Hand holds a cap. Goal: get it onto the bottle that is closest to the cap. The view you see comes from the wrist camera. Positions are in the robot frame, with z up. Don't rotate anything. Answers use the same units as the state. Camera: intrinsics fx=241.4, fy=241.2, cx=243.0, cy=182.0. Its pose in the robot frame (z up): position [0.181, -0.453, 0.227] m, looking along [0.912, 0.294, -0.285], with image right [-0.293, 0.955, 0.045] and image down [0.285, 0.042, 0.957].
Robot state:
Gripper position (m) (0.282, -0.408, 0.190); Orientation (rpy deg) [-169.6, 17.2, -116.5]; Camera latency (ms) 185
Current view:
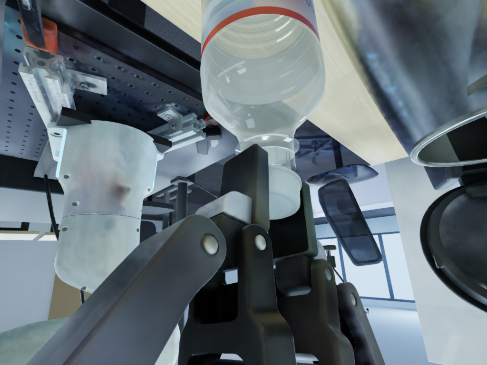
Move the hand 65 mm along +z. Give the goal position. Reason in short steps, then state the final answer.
Now at (0.282, -0.408, 0.190)
Move by (0.000, 0.000, 0.065)
x: 0.282 + 0.000 = 0.282
y: -0.408 + 0.000 = -0.408
z: 0.190 + 0.065 = 0.255
Answer: (0.282, -0.408, 0.255)
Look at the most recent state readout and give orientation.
[-169.6, 17.2, -116.5]
